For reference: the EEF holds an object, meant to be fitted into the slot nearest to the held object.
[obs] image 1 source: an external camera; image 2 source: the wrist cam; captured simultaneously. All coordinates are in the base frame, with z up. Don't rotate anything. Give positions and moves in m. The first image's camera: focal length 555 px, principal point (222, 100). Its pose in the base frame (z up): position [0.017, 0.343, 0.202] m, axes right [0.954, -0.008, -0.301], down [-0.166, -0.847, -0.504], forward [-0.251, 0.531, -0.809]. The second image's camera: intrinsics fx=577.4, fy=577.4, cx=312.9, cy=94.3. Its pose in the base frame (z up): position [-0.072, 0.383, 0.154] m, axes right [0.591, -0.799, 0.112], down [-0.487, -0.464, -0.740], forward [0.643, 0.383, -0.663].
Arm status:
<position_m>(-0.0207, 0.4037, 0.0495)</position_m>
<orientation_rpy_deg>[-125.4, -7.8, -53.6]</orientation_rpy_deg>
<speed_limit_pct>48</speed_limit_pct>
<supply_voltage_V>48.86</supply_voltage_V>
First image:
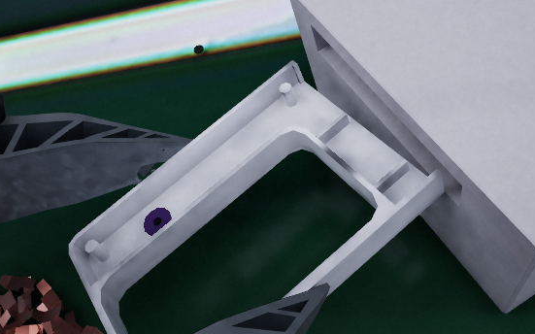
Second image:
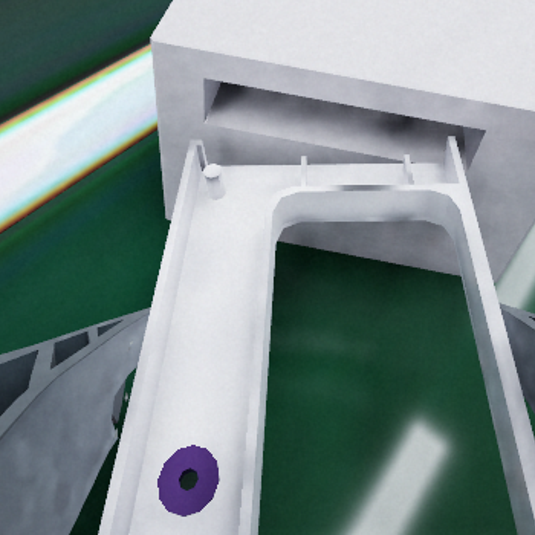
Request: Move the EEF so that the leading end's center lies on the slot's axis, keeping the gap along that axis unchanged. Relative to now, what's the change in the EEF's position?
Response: (0.0014, -0.0026, 0.0052)
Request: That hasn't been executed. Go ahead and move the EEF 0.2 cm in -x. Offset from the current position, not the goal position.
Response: (-0.0020, 0.0000, 0.0000)
